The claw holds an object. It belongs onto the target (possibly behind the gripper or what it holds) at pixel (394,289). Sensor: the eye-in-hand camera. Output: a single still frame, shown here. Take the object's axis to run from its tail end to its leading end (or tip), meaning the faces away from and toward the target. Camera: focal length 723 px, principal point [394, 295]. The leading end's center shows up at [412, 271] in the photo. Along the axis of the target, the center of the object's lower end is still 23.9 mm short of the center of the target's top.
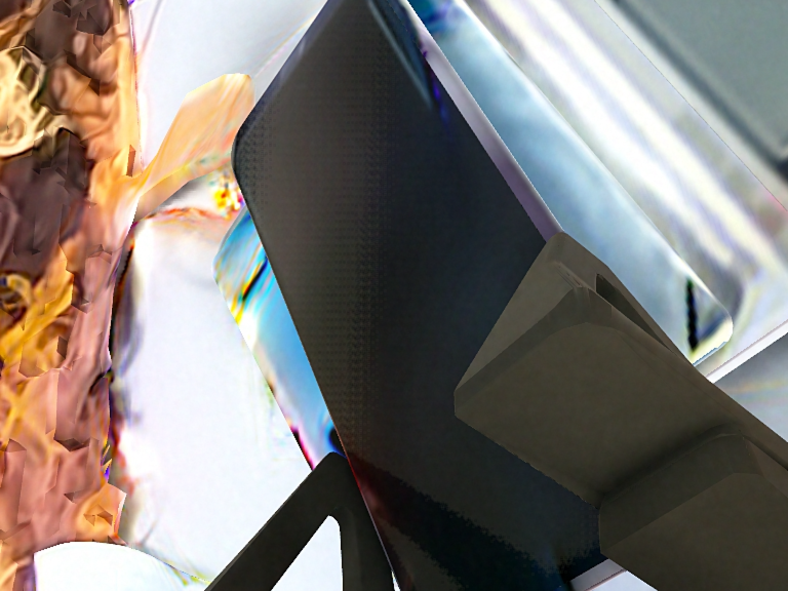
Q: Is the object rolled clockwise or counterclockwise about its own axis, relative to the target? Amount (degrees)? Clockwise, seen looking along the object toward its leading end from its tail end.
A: clockwise, 1°

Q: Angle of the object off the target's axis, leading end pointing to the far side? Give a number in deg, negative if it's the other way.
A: -3

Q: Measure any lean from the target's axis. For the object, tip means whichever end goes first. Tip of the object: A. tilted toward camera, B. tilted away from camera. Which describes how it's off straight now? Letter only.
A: A

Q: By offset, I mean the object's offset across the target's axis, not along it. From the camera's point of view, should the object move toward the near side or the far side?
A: Toward the far side.

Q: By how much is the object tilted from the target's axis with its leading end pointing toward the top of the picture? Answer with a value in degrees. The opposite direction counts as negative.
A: -8

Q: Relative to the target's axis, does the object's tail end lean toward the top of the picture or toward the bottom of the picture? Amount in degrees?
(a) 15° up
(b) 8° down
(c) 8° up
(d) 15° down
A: c

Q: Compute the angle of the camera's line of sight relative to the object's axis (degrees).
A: 43°

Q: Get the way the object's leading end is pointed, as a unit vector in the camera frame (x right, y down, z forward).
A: [0.69, 0.10, 0.71]

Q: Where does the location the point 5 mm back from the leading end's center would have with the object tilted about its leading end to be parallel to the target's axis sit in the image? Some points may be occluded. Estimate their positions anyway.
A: [400, 271]

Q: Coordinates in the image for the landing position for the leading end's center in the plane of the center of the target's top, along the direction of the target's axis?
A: [464, 271]

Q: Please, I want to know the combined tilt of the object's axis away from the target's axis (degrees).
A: 8°
